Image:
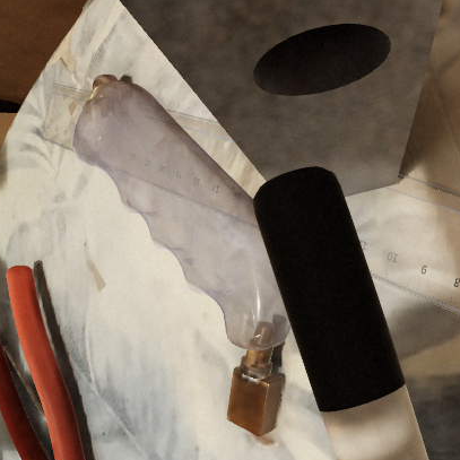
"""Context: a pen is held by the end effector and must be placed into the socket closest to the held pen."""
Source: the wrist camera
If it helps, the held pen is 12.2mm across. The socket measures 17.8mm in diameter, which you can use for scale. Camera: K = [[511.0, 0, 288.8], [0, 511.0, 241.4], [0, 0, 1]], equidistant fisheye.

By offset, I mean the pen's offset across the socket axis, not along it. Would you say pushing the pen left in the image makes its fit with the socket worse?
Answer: Yes

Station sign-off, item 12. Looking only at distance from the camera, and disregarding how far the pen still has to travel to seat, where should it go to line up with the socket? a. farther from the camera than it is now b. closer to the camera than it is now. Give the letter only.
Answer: b

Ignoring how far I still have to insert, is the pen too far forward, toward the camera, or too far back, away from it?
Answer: It's too far back.

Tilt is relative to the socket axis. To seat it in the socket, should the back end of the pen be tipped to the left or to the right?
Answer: left
